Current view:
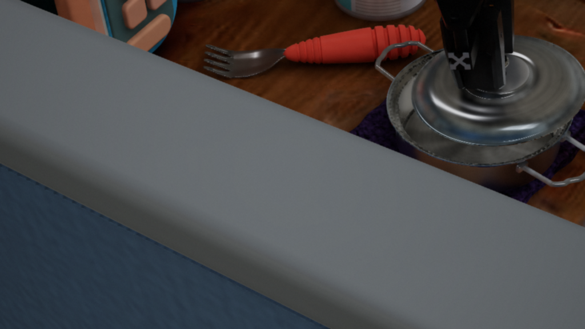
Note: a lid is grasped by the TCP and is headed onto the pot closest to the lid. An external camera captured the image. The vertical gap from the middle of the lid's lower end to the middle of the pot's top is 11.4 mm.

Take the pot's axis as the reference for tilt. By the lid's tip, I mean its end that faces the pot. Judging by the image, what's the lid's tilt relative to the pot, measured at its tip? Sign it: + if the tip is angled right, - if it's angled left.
6°
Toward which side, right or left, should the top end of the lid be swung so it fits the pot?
right
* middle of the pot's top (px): (479, 103)
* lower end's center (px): (498, 88)
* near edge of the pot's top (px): (475, 168)
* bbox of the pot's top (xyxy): [387, 46, 573, 167]
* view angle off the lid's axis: 50°
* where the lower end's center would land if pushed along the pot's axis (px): (497, 104)
